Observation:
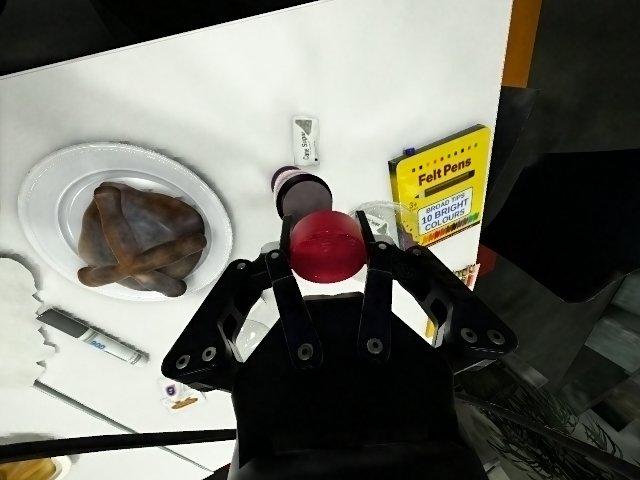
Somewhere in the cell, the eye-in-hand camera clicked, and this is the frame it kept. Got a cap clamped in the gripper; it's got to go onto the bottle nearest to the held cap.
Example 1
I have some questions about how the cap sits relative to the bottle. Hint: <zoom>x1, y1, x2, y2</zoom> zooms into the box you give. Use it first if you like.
<zoom>250, 160, 390, 300</zoom>
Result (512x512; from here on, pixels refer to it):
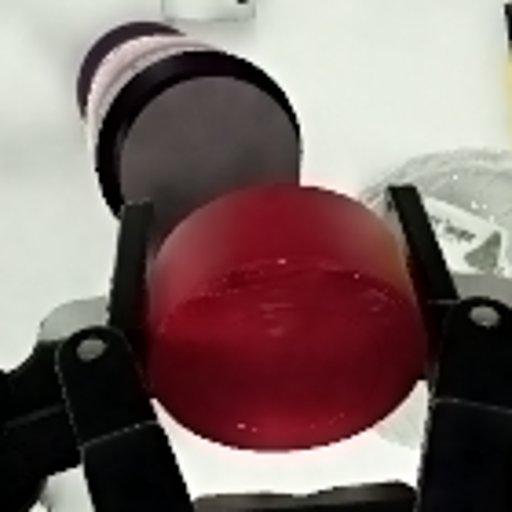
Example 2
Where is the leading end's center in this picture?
(277, 289)
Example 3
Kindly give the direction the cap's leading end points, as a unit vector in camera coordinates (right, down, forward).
[-0.06, -0.67, 0.74]
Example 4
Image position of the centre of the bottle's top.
(213, 172)
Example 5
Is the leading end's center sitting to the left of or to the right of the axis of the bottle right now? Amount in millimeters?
4.9 mm right
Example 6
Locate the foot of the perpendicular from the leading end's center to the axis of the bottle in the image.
(253, 220)
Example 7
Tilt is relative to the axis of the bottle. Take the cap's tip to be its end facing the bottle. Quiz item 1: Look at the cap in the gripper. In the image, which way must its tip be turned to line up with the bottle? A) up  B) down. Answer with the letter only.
B
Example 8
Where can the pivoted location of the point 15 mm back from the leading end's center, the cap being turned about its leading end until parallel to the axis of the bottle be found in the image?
(303, 323)
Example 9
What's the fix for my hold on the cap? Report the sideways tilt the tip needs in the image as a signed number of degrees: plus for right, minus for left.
-12°
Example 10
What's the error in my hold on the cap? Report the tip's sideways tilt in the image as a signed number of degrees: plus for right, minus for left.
12°
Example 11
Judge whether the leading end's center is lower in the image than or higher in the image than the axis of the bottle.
lower
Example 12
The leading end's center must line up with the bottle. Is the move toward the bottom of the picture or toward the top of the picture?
up
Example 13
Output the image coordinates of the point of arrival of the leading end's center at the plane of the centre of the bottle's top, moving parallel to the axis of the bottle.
(235, 231)
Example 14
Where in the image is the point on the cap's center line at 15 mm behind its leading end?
(285, 344)
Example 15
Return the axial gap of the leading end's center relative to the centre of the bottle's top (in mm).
33.6
